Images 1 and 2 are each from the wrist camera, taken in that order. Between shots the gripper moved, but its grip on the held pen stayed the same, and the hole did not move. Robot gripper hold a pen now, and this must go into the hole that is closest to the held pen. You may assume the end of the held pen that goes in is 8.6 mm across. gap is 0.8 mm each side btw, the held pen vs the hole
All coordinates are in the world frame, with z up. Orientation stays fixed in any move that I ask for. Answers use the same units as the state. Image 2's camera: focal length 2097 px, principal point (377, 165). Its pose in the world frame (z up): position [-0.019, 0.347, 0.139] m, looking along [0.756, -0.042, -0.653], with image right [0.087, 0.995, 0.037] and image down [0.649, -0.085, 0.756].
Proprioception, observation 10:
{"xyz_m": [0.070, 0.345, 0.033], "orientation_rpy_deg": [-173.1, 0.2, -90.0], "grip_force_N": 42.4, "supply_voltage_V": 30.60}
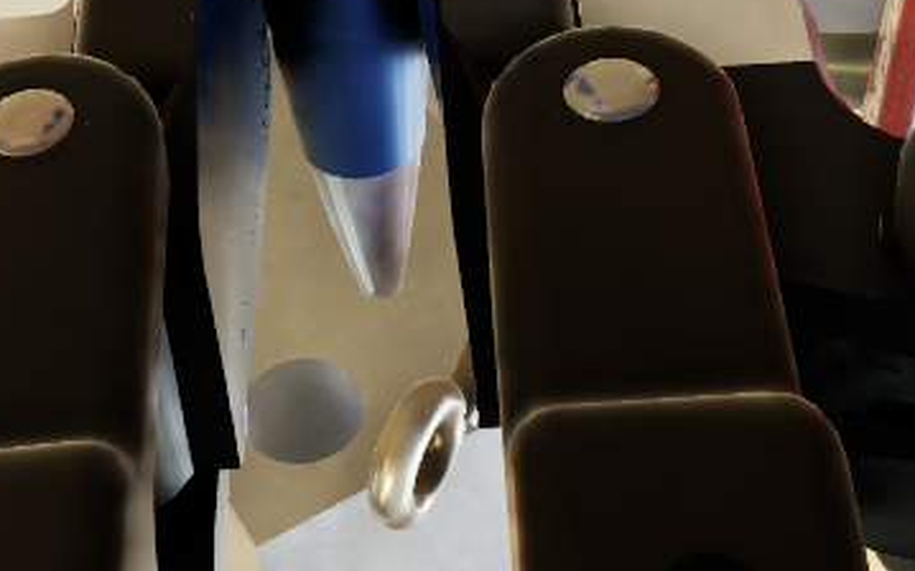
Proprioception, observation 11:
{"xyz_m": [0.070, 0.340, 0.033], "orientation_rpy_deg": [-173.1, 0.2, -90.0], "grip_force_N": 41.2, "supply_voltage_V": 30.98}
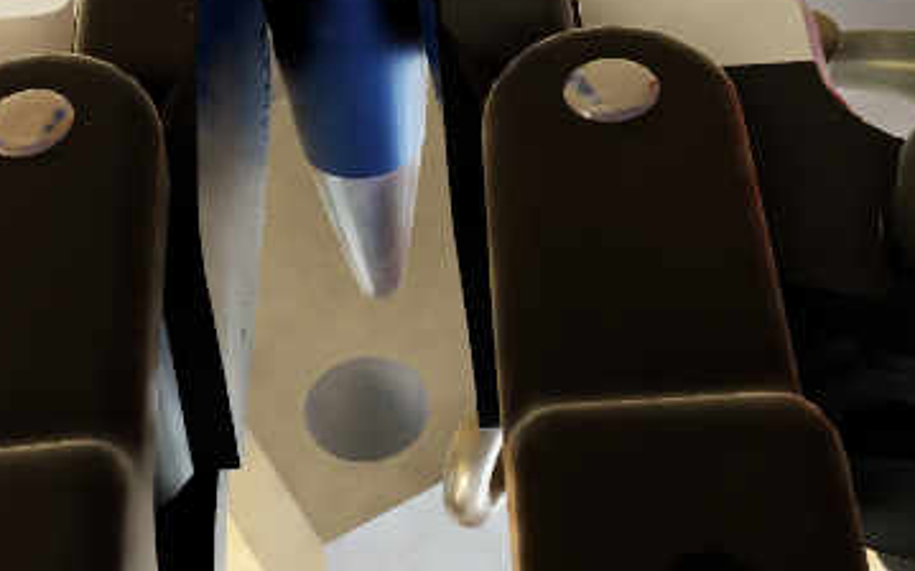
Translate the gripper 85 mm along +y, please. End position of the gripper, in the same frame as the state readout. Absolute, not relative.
[0.070, 0.425, 0.033]
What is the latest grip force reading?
41.2 N
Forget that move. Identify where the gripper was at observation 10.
[0.070, 0.345, 0.033]
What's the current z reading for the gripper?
0.033
